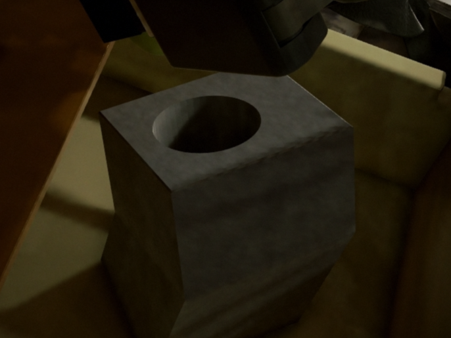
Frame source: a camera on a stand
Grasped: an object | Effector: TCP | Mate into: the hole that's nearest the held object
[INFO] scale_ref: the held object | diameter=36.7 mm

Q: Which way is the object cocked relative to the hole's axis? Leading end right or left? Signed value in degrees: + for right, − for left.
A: 0
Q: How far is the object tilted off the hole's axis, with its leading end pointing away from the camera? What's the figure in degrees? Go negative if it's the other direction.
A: 1
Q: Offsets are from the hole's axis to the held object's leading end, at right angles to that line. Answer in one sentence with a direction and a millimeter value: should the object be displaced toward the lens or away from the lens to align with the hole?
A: It should be displaced 7.2 mm toward the lens.
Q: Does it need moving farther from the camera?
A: No.
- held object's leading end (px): [162, 52]
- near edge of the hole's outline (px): [210, 152]
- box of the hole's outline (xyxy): [152, 95, 261, 153]
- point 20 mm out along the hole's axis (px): [201, 74]
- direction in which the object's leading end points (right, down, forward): [0.08, 0.82, 0.57]
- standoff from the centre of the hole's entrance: 26.4 mm
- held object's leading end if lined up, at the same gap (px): [199, 58]
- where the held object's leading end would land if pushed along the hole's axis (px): [170, 117]
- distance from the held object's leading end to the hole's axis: 14.6 mm
